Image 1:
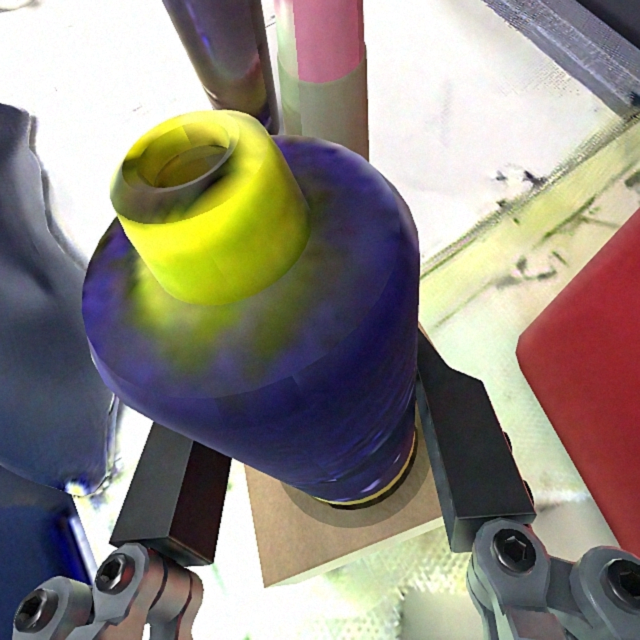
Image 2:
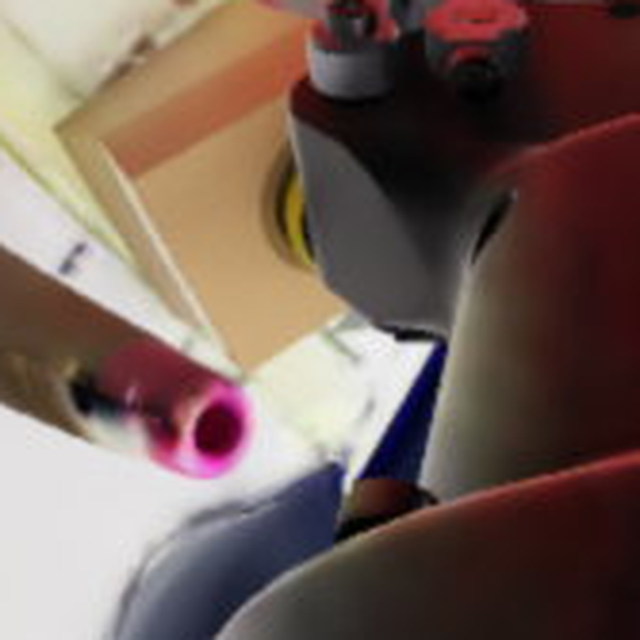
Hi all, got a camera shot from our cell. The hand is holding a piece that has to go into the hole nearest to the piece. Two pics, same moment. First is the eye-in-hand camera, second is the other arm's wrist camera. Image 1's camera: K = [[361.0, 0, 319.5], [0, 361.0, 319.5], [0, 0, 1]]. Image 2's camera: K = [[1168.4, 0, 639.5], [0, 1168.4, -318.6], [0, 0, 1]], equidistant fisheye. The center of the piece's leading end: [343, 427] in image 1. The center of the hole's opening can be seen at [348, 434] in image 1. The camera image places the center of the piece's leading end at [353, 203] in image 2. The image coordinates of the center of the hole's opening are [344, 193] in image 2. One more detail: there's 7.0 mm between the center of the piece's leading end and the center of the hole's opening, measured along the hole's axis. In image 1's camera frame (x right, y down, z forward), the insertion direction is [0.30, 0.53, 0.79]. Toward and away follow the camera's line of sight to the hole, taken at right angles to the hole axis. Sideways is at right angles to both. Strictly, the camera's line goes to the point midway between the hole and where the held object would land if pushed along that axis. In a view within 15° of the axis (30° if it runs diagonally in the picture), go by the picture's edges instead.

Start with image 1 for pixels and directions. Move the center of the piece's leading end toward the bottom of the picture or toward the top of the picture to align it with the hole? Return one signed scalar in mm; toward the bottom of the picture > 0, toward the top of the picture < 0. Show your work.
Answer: Leading end at [343, 427], hole at [348, 434]
Gap along the axis ≈ 7.0 mm
Pushed straight in, it lands at [347, 432]
Its miss has a component of 1.8 px toward the top of the picture
Scale that way ≈ 2.48 px/mm
Offset = 1.8 / 2.48 = 0.7 mm
Answer: 0.7

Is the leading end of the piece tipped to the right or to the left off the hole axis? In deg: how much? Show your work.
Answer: Leading end at [343, 427]
50 mm back along its center line: [319, 384]
If it were straight, that would be at [299, 374]
The difference has a component of 19.3 px to the right
At about 3.46 px/mm, that's 19.3 / 3.46 = 5.6 mm
Its back end leans asin(5.6 / 50) = 6° that way, so its leading end points to the left
Answer: left, 6°

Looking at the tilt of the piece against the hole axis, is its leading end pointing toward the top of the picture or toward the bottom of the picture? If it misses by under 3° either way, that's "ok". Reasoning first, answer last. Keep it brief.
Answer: Leading end at [343, 427]
50 mm back along its center line: [319, 384]
If it were straight, that would be at [299, 374]
The difference has a component of 12.2 px toward the bottom of the picture
At about 3.33 px/mm, that's 12.2 / 3.33 = 3.7 mm
Its back end leans asin(3.7 / 50) = 4° that way, so its leading end points toward the top of the picture
Answer: up

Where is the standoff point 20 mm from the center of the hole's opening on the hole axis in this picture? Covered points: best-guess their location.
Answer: [335, 418]

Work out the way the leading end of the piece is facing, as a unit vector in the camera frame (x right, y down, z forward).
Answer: [0.19, 0.49, 0.85]

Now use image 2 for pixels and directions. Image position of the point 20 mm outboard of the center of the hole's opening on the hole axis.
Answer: [374, 217]

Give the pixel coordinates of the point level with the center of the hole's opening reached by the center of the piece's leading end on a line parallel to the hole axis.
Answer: [343, 194]

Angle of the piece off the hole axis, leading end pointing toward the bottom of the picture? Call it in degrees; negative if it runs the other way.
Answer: 7

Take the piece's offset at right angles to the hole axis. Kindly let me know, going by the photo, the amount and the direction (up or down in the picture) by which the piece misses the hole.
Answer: Down, 0.7 mm

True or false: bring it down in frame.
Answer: False
